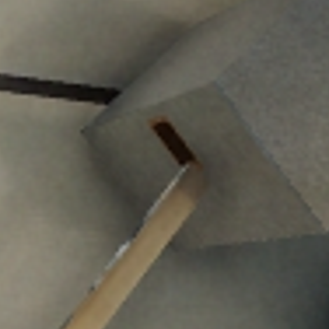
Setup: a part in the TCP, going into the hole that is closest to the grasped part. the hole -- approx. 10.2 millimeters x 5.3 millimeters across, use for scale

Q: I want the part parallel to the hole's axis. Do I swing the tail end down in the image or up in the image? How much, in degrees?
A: 8° up
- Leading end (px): (199, 173)
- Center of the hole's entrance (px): (175, 144)
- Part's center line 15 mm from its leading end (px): (151, 235)
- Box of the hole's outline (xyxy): [150, 119, 200, 169]
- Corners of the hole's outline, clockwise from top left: (150, 125), (166, 119), (200, 164), (183, 169)
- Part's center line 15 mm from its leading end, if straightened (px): (142, 229)
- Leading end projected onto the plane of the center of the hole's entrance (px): (203, 169)
